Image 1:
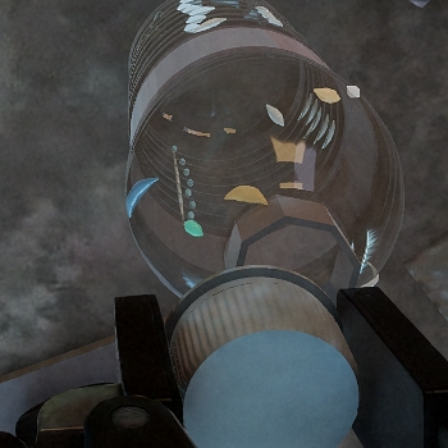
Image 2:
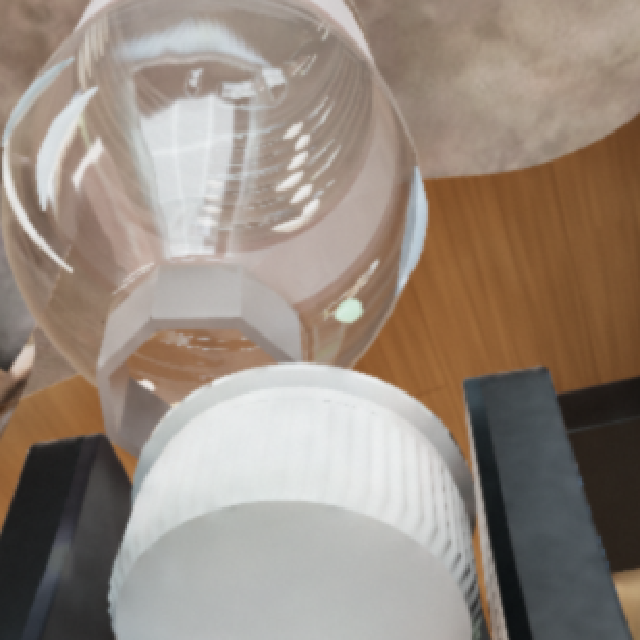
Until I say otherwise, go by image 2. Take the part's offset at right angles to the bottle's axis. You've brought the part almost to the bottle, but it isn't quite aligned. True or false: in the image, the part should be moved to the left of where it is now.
True
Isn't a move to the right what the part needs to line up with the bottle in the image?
No
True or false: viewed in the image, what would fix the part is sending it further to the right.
False
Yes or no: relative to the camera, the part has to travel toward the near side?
No
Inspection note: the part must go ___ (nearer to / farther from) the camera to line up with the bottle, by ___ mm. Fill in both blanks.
Farther from, 4.8 mm
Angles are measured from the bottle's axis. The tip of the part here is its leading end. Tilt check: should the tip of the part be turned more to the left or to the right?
left
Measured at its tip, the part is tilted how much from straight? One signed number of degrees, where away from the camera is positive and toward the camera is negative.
+5°
